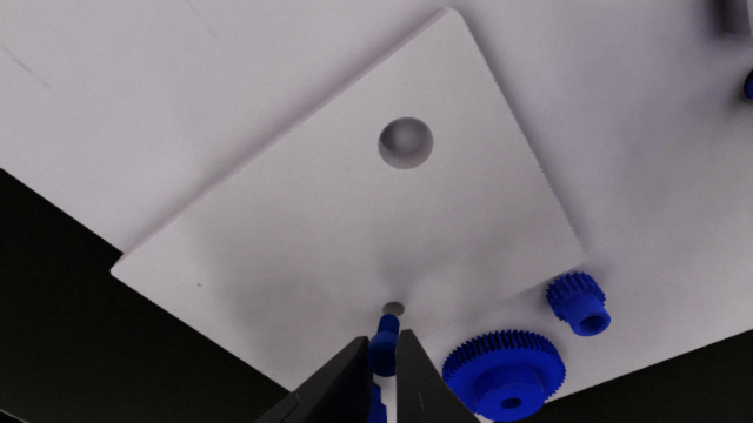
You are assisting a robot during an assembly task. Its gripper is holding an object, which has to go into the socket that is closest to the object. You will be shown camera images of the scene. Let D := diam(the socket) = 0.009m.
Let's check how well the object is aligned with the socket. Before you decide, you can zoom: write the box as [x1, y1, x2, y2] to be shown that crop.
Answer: [330, 263, 490, 423]
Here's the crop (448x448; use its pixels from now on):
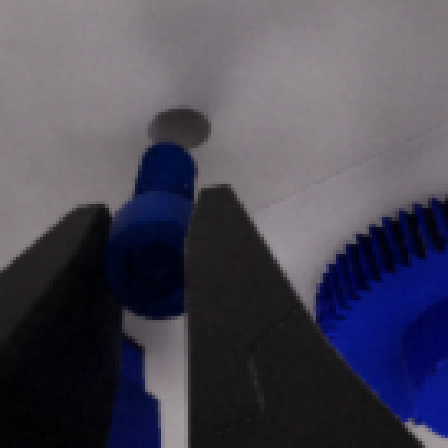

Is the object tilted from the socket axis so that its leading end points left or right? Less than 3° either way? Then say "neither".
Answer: Right

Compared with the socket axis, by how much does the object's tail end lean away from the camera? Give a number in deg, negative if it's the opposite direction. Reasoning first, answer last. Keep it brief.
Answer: If it were straight, the object would be seen about 50° from end-on
It's seen about 24° from end-on
Its tail end leans 50 - 24 = 26° towards the camera, so its leading end points away from the camera
Answer: -26

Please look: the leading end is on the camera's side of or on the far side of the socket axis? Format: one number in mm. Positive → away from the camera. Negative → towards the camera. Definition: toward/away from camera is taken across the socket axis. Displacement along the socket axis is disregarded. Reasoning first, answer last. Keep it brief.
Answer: Leading end at [168, 168], socket at [179, 131]
Gap along the axis ≈ 6.6 mm
Pushed straight in, it lands at [165, 132]
Its miss has a component of 0.5 px away from the camera
Scale that way ≈ 4.61 px/mm
Offset = 0.5 / 4.61 = 0.1 mm
Answer: 0.1
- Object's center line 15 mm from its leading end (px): [161, 217]
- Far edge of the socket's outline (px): [180, 152]
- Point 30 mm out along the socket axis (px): [194, 316]
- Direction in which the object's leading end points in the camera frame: [0.09, -0.13, 0.99]
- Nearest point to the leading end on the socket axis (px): [182, 166]
